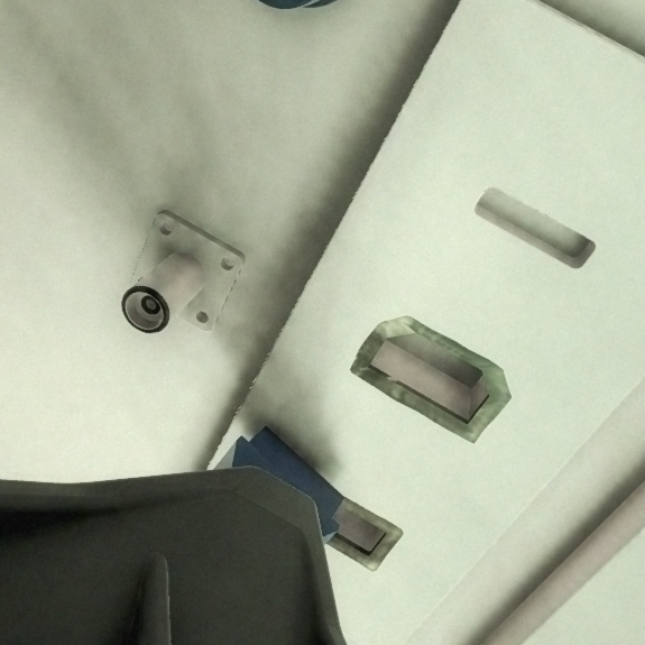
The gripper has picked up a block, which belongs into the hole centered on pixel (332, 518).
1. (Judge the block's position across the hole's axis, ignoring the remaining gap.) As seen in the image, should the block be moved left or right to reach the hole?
Right
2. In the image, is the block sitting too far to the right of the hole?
No
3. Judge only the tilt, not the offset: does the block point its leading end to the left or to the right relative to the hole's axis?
Right
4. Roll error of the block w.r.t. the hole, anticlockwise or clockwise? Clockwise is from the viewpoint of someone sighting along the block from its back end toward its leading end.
Clockwise
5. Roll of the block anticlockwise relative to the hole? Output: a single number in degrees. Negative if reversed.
-7
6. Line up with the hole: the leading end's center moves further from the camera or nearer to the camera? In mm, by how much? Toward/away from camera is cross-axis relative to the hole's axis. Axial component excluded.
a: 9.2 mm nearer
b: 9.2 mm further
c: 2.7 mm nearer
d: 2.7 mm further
b
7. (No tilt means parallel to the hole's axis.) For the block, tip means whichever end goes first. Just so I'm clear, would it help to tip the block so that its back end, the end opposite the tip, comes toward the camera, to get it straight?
No
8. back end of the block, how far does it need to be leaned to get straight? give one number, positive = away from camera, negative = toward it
+13°
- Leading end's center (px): [294, 473]
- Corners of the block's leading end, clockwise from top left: [265, 425], [345, 497], [323, 521], [245, 450]
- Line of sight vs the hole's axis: 45 degrees
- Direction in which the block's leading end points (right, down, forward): [0.31, -0.13, 0.94]
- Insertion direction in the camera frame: [0.27, -0.38, 0.89]
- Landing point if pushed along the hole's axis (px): [299, 461]
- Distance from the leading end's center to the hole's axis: 13.0 mm
